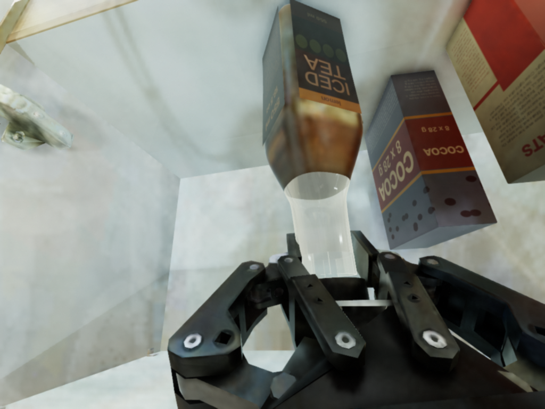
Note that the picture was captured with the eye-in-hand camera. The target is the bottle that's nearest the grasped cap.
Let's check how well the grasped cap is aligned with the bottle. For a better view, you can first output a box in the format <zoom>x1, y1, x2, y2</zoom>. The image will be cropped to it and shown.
<zoom>260, 200, 390, 330</zoom>
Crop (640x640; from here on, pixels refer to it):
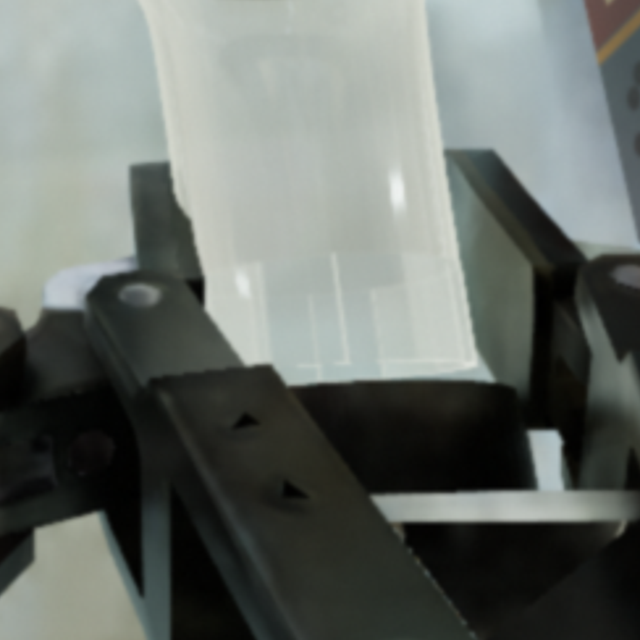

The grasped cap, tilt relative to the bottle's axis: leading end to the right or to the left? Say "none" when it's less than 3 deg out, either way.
none

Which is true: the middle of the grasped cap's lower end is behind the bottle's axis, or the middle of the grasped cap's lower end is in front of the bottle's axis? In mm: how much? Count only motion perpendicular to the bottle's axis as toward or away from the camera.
Unclear from this view: probably between 4 mm in front and 18 mm behind. I'd look again from closer, or from another side.

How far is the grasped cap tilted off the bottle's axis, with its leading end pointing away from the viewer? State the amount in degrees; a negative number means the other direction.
4.2

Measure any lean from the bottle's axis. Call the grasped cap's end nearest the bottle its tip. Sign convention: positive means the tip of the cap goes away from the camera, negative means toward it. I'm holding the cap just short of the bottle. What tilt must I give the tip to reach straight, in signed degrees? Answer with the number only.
-4.2

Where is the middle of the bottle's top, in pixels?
(331, 374)

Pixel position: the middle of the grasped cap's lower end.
(348, 402)

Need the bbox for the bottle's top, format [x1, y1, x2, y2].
[191, 361, 478, 384]

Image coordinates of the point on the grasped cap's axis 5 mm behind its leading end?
(354, 444)

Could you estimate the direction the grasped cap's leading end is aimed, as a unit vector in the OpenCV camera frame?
[-0.02, -0.90, 0.43]

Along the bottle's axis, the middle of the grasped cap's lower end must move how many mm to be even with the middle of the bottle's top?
3 mm

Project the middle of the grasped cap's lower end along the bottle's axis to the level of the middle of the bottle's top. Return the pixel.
(345, 374)

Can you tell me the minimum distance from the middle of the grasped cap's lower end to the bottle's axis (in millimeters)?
3 mm
